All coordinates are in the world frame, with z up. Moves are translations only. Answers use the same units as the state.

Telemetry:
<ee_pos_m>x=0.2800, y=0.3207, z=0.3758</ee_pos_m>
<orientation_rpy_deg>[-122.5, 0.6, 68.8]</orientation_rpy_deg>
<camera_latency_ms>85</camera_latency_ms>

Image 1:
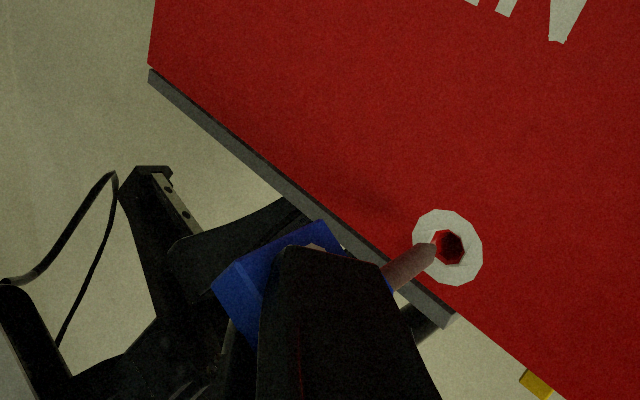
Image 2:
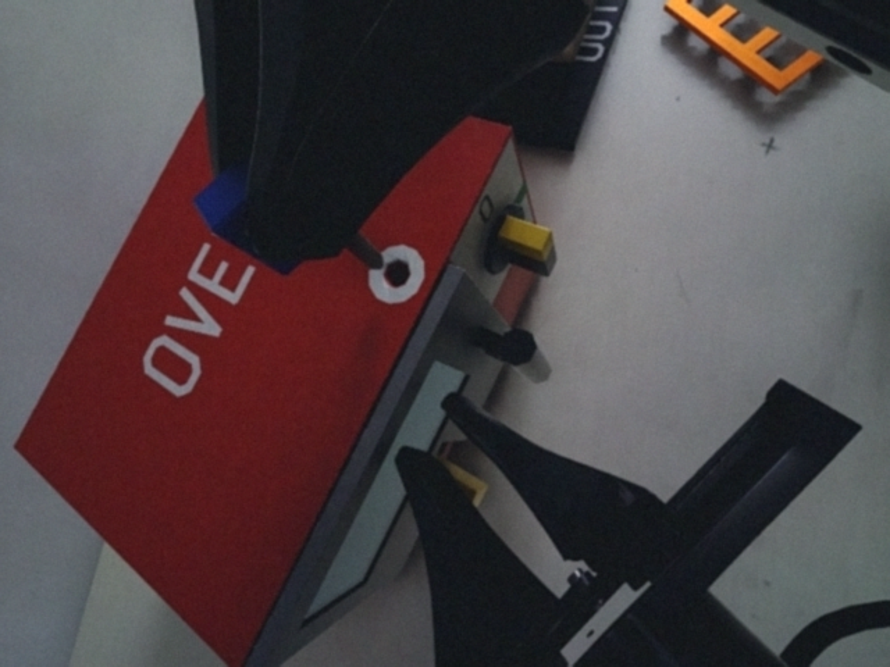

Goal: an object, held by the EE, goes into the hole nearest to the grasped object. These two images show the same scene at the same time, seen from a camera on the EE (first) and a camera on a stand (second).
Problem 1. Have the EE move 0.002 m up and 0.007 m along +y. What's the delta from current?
x=0.0000, y=0.0070, z=0.0020

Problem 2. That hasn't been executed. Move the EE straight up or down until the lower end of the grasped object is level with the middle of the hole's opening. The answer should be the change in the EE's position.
x=0.0000, y=0.0000, z=-0.0068
